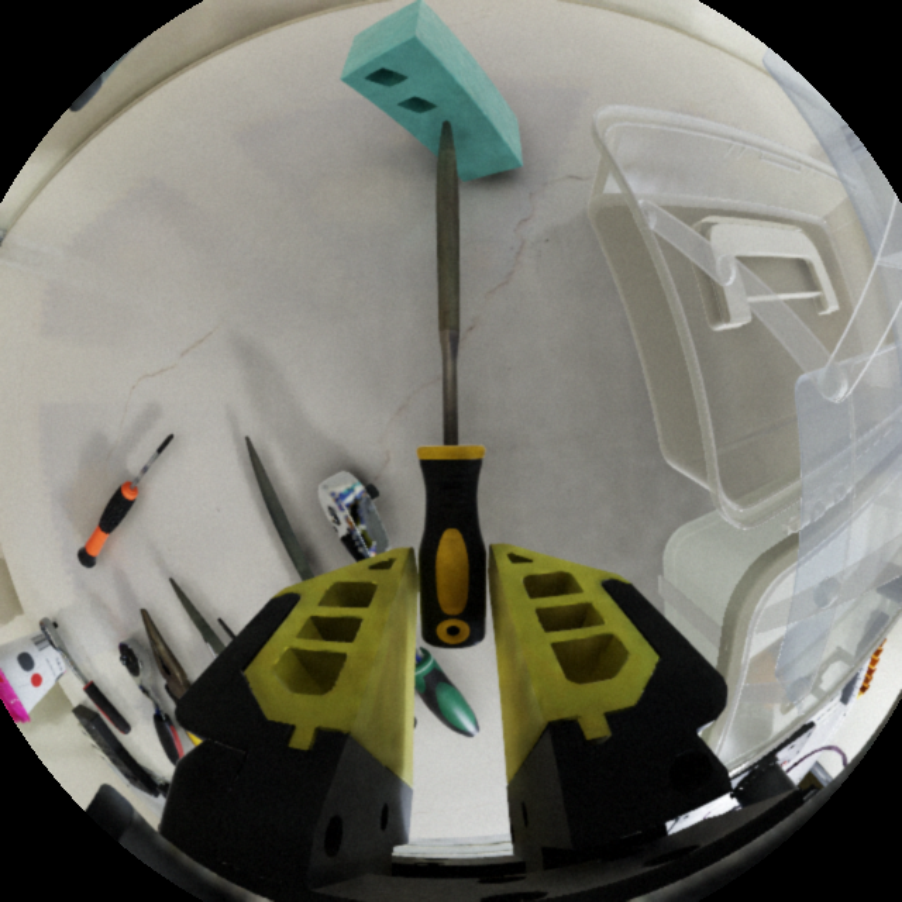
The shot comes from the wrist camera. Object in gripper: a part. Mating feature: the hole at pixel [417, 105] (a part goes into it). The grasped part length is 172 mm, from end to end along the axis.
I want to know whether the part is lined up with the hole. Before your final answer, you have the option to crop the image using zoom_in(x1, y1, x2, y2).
zoom_in(380, 50, 550, 220)
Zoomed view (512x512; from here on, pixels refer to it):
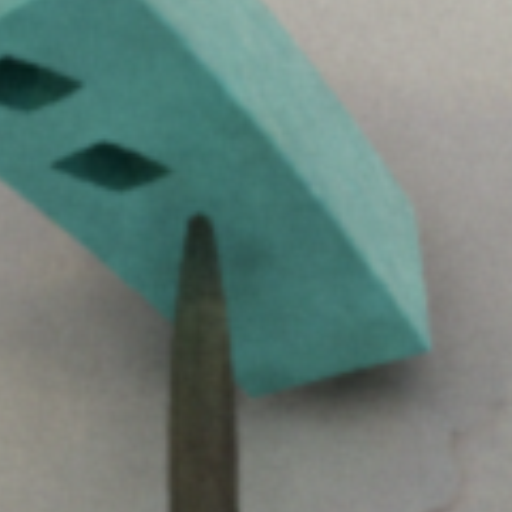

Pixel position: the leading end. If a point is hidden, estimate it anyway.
(199, 217)

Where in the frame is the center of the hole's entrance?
(112, 167)

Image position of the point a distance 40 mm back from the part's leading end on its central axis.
(201, 444)

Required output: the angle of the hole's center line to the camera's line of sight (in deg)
40.3 degrees

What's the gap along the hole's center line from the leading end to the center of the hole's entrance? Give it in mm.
2.7 mm

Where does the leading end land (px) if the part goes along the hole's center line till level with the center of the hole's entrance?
(199, 203)

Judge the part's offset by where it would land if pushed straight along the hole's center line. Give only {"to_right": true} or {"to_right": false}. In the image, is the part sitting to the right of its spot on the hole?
{"to_right": true}

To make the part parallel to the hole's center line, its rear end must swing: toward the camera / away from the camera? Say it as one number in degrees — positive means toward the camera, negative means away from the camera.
-4.4

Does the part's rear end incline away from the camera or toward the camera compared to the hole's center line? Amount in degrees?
Toward, 4.4 degrees

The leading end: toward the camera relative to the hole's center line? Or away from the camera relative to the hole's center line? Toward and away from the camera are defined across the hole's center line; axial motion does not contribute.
Away

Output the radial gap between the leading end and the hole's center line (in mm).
12.1 mm
